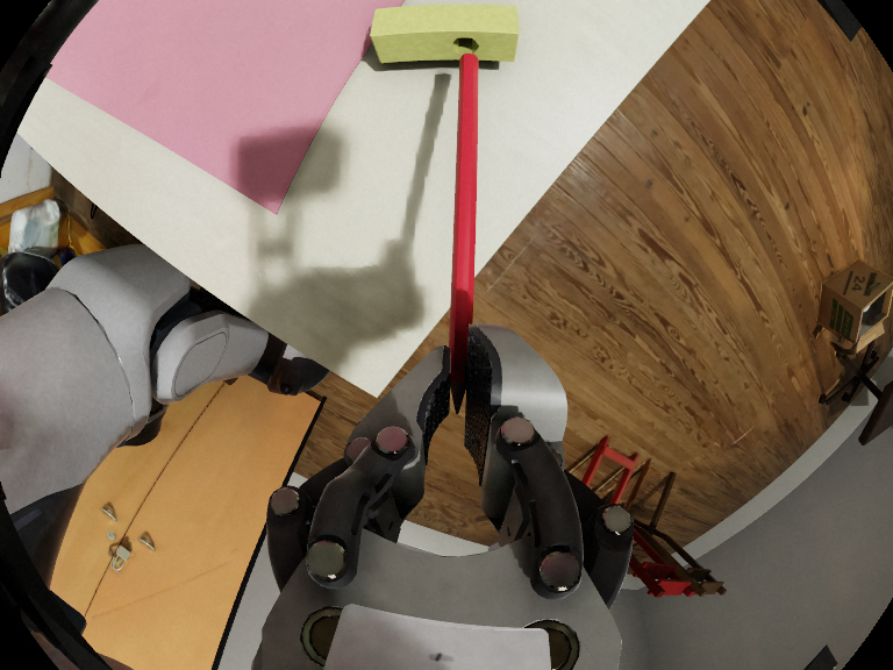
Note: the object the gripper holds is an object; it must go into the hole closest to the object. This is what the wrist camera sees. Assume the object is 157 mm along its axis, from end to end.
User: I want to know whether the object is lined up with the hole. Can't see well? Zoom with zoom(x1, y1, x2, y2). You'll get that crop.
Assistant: zoom(390, 0, 510, 120)
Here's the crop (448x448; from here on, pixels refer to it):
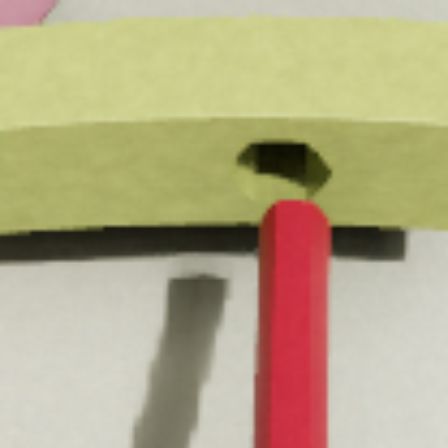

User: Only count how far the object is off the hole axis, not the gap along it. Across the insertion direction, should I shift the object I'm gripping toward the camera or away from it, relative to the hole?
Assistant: I should shift it away from the camera.

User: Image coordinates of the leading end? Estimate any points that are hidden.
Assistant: (295, 219)

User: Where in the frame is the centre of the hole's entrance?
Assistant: (279, 172)

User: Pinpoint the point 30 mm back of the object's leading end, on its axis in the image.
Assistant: (291, 402)

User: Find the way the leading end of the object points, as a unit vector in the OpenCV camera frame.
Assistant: [0.04, -1.00, -0.03]

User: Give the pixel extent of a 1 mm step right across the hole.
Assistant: 7.8

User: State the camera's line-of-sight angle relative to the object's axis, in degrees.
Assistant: 48°

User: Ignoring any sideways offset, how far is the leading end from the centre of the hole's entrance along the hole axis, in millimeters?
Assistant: 10 mm

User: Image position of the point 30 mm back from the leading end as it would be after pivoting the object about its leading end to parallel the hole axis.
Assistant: (291, 406)
